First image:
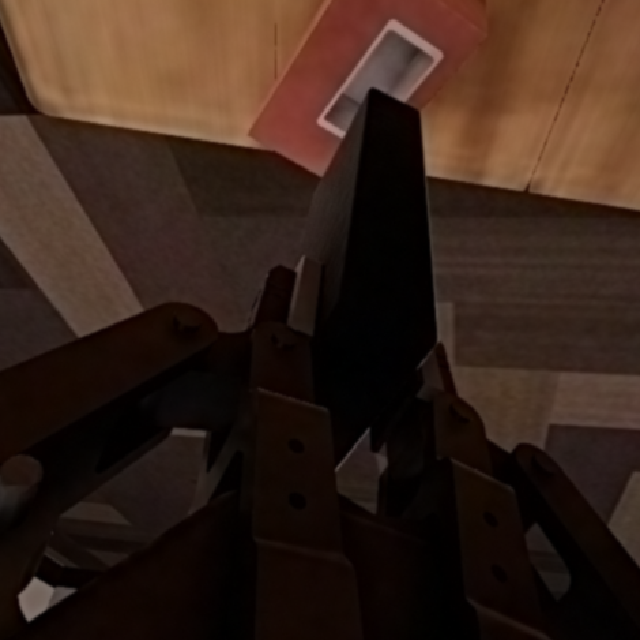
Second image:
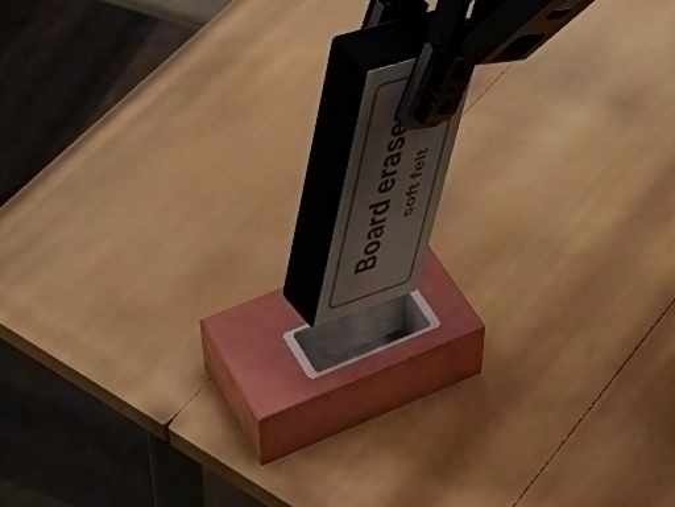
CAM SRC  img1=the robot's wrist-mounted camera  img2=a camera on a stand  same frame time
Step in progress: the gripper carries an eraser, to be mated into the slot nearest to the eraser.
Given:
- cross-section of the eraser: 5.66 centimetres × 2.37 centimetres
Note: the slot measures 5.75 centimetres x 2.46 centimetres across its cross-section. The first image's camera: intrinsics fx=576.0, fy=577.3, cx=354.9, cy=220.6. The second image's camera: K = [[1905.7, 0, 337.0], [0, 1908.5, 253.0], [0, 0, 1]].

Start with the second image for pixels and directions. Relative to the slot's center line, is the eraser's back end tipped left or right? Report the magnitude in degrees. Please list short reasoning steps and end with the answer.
Leading end at [350, 293]
50 mm back along its center line: [370, 204]
If it were straight, that would be at [349, 217]
The difference has a component of 20.8 px right
At about 2.44 px/mm, that's 20.8 / 2.44 = 8.5 mm
Its back end leans asin(8.5 / 50) = 10° that way, so its leading end points left
Final answer: 10° right

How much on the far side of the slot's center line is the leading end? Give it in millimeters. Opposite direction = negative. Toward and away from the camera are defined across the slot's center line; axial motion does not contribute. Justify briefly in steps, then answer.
The second image: leading end at [350, 293], slot at [362, 329]
The first image: leading end at [365, 154], slot at [376, 90]
Let g be the gap along the axis, d the offset away from the second image's camera, and s the offset to the right in the second image
s ≈ -5.1 mm
In the second image it looks 15.5 mm out along the axis: 0.61 g + 0.79 d = 15.5
In the first image it looks 26.8 mm out along the axis: 0.53 g - 0.65 d - 0.54 s = 26.8
Solving: g = 35.7 mm, d = -7.9 mm
Final answer: -7.9

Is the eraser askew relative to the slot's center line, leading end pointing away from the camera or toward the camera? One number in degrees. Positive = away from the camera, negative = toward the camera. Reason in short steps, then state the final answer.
Leading end at [350, 293]
50 mm back along its center line: [370, 204]
If it were straight, that would be at [349, 217]
The difference has a component of 14.5 px away from the camera
At about 1.84 px/mm, that's 14.5 / 1.84 = 7.9 mm
Its back end leans asin(7.9 / 50) = 9° that way, so its leading end points toward the camera
Final answer: -9

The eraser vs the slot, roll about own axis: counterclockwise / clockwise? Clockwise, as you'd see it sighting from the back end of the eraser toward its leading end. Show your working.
Across its leading end, its midline runs from [296, 312] to [402, 275]
Matched to the slot, that would run from [292, 307] to [406, 280]
So it's rolled about 7° counterclockwise
Final answer: counterclockwise

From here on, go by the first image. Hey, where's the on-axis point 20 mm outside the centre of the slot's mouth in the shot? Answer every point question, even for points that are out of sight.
[371, 115]

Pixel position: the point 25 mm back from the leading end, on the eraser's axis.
[362, 181]

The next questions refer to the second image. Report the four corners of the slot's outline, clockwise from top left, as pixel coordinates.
[291, 333], [405, 287], [431, 325], [316, 373]

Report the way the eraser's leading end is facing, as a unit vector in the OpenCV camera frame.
[-0.16, 0.74, 0.65]

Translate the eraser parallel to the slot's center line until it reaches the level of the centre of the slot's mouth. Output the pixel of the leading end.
[350, 343]

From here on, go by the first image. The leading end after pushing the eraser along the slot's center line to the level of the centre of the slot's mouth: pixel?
[374, 107]
